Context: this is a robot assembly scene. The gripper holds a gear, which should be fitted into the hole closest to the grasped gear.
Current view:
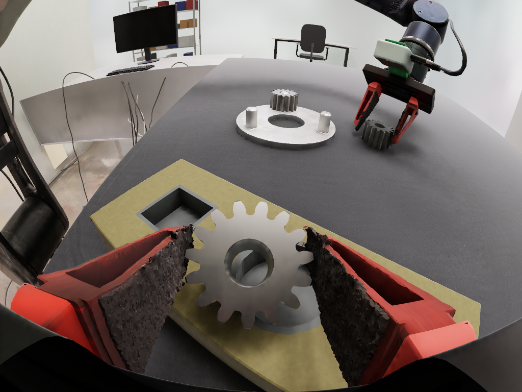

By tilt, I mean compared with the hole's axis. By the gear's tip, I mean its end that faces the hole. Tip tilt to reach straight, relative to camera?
29.3° toward the camera.
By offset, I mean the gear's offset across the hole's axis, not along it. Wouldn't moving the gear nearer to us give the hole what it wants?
No
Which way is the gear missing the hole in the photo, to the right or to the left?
It's missing it to the left.
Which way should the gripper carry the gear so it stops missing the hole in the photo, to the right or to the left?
It should carry it to the right.
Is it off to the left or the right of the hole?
left
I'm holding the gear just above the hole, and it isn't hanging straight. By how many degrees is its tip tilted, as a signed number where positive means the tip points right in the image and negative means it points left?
-3.7°
